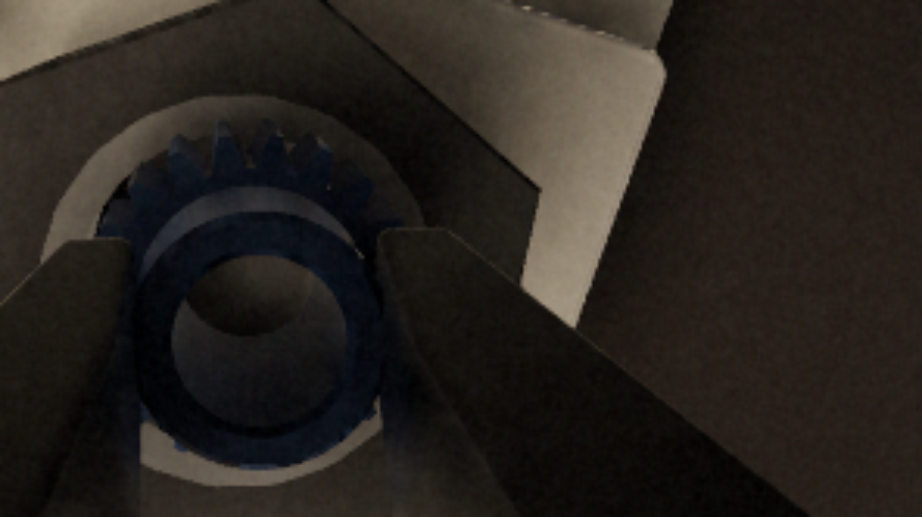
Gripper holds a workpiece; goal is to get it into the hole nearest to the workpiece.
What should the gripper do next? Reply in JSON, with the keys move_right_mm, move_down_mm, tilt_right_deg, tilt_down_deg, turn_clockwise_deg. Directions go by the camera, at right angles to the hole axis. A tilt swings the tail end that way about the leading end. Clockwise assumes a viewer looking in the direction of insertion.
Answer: {"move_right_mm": -0.7, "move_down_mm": 2.3, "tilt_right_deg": -1, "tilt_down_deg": 0, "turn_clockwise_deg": 0}
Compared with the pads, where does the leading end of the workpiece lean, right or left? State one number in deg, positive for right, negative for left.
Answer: -1
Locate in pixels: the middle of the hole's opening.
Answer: (237, 293)
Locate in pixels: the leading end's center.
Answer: (247, 268)
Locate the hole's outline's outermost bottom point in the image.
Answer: (237, 450)
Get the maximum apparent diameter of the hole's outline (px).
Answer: 322 px
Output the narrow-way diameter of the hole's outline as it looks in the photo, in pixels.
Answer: 314 px
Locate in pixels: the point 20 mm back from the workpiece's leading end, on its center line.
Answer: (259, 341)
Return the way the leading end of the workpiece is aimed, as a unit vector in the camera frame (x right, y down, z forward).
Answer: [-0.01, -0.08, 1.00]
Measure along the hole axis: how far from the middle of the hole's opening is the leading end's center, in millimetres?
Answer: Unclear from nearly end-on: about 0 to 3 mm. A look from the side would help.
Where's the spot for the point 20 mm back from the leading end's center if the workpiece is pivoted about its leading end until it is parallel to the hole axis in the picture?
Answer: (254, 342)
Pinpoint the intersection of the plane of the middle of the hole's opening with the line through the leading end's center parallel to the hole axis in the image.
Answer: (246, 263)
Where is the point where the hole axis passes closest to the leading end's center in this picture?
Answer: (238, 298)
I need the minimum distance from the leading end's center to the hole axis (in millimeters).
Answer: 2 mm
